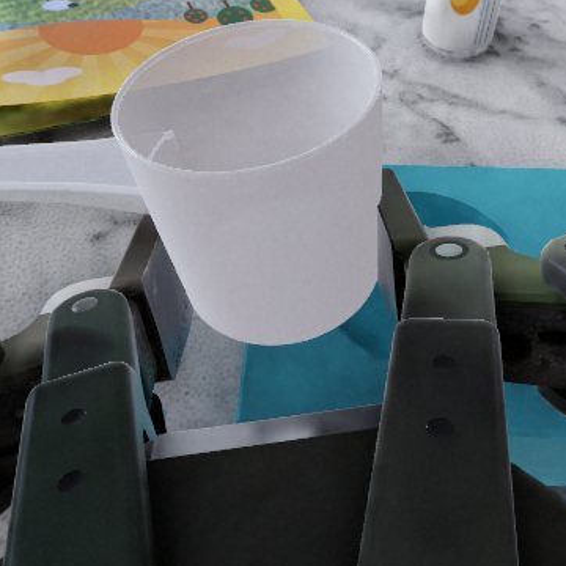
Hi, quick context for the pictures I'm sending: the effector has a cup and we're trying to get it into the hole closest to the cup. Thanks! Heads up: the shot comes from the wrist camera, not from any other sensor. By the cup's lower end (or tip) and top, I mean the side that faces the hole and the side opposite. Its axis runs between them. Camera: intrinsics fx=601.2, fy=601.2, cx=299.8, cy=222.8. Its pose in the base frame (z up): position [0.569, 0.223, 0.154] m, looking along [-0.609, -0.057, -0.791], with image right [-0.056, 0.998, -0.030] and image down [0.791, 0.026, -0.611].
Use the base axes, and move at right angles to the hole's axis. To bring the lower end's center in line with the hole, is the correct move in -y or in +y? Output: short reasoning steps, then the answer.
Move right ≈ 31.5 mm, along [0.06, 1.00, 0.00]
Move away from the camera ≈ 5.6 mm, along [-1.00, 0.06, 0.00]
y: 31.5 × 1.0 + 5.6 × 0.06 = 31.8 mm
Answer: +y
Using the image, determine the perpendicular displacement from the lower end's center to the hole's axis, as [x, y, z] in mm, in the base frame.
[-3.9, 31.7, 0.0]
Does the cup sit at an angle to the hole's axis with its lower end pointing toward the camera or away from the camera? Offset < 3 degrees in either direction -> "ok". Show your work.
Lower end at (282, 264)
30 mm back along its center line: (261, 164)
If it were straight, that would be at (274, 175)
The difference has a component of 11.8 px away from the camera
At about 3.94 px/mm, that's 11.8 / 3.94 = 3.0 mm
Its top leans asin(3.0 / 30) = 6° that way, so its lower end points toward the camera
Answer: toward
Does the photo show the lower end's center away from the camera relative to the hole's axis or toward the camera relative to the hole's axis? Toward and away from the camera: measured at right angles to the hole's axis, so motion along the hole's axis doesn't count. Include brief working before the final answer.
Lower end at (282, 264), hole at (418, 270)
Gap along the axis ≈ 6.5 mm
Pushed straight in, it lands at (284, 279)
Its miss has a component of 20.0 px toward the camera
Scale that way ≈ 3.56 px/mm
Offset = 20.0 / 3.56 = 5.6 mm
Answer: toward
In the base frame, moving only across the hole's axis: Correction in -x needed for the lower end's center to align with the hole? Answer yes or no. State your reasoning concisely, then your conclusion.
Move right ≈ 31.5 mm, along [0.06, 1.00, 0.00]
Move away from the camera ≈ 5.6 mm, along [-1.00, 0.06, 0.00]
x: 31.5 × 0.06 + 5.6 × -1.0 = -3.7 mm
Answer: yes
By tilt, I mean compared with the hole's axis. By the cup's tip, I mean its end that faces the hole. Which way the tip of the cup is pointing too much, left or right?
It points too much to the right.
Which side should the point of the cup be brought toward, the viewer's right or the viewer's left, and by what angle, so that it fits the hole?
The viewer's left, 6°
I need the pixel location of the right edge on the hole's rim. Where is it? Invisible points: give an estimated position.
(526, 278)
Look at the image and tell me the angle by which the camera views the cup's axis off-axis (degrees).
41
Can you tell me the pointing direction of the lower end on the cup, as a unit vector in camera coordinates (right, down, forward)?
[0.12, 0.69, 0.71]
